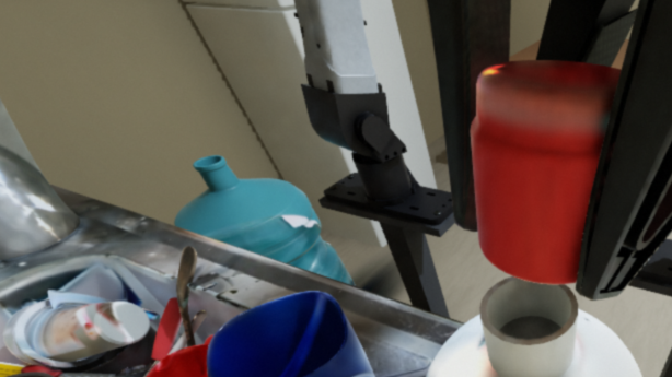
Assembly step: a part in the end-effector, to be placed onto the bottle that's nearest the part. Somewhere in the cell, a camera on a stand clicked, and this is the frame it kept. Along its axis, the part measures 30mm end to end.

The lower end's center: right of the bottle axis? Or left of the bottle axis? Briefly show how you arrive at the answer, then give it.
Lower end at (549, 245), bottle at (529, 306)
Gap along the axis ≈ 15.0 mm
Pushed straight on, it lands at (549, 297)
Its miss has a component of 20.6 px right
Scale that way ≈ 4.35 px/mm
Offset = 20.6 / 4.35 = 4.7 mm
Answer: right

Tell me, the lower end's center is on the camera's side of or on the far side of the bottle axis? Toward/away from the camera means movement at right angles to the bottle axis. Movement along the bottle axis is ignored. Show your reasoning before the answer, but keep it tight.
Lower end at (549, 245), bottle at (529, 306)
Gap along the axis ≈ 15.0 mm
Pushed straight on, it lands at (549, 297)
Its miss has a component of 8.1 px away from the camera
Scale that way ≈ 3.11 px/mm
Offset = 8.1 / 3.11 = 2.6 mm
Answer: far side

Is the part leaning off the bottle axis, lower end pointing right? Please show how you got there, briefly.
Lower end at (549, 245)
30 mm back along its center line: (563, 68)
If it were straight, that would be at (550, 71)
The difference has a component of 14.0 px right
At about 7.0 px/mm, that's 14.0 / 7.0 = 2.0 mm
Its top leans asin(2.0 / 30) = 4° that way, so its lower end points left
Answer: no

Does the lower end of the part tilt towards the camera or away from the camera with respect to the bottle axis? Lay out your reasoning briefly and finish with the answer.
Lower end at (549, 245)
30 mm back along its center line: (563, 68)
If it were straight, that would be at (550, 71)
The difference has a component of 4.3 px away from the camera
At about 2.01 px/mm, that's 4.3 / 2.01 = 2.1 mm
Its top leans asin(2.1 / 30) = 4° that way, so its lower end points towards the camera
Answer: towards

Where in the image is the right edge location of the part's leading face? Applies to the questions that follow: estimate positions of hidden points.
(618, 247)

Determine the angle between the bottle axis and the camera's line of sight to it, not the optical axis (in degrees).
44°

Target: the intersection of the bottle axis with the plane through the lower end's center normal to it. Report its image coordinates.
(526, 253)
